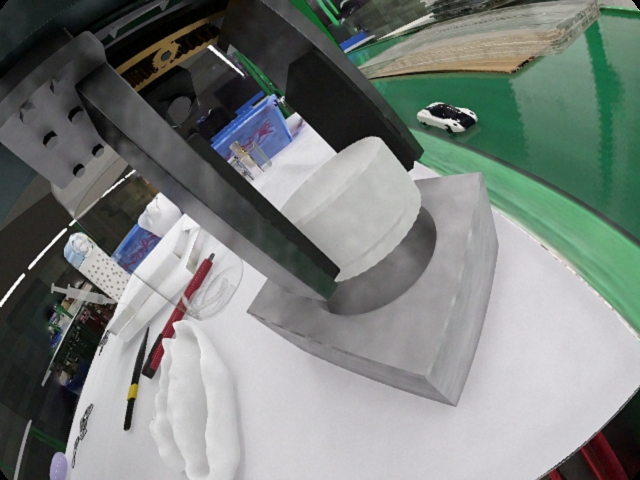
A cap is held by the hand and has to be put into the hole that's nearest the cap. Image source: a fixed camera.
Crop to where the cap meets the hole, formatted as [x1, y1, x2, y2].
[280, 100, 510, 330]
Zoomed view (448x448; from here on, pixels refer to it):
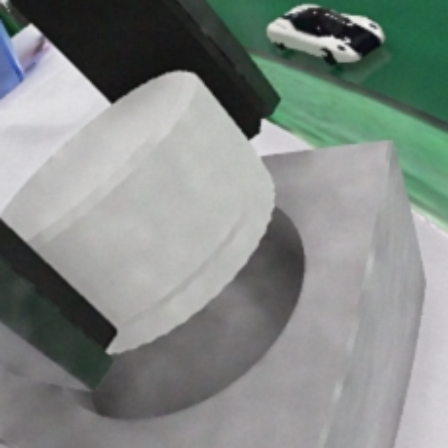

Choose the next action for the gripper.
Swing the cap's tail end 5 degrees right and 11 degrees closer to the camera, pivoting on its leading end. Move the cap 3 mm left and 2 mm closer to the camera. Then push it straight in.

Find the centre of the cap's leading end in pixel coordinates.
[163, 250]

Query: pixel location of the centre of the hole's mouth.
[168, 292]

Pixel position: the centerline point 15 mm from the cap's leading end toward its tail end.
[96, 176]

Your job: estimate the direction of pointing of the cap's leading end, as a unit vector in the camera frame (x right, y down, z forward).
[0.66, 0.67, 0.34]

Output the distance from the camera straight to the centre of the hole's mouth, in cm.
8.0 cm

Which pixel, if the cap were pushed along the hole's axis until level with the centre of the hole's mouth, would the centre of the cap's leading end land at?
[179, 274]

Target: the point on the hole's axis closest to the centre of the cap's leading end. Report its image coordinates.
[150, 268]
